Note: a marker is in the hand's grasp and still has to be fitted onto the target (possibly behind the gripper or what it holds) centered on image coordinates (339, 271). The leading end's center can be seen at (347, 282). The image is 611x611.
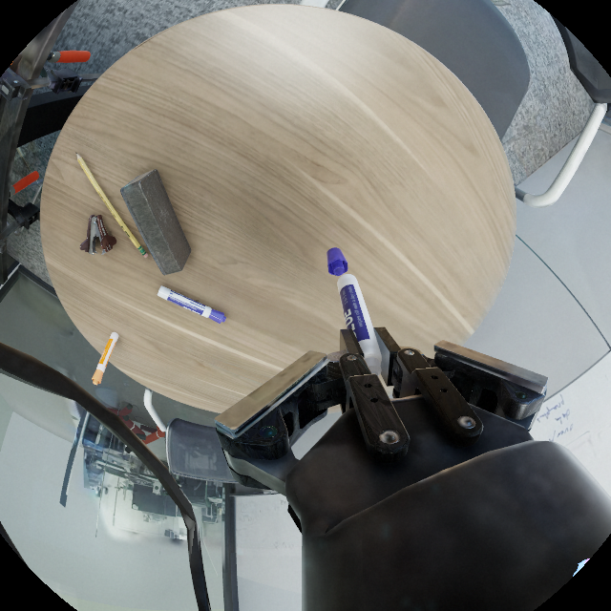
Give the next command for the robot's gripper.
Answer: Swing the marker's back end 9° away from the camera, pivoting on its leading end. Shift the marker 4 mm left and 2 mm towards the camera. Then slide it straight on.
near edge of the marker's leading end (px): (344, 274)
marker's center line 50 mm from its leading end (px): (357, 319)
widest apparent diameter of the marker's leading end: 20 px
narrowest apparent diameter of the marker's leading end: 17 px
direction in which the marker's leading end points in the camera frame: [-0.01, -0.58, 0.81]
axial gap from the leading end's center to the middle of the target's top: 15 mm
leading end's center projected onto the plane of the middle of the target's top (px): (344, 272)
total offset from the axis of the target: 5 mm
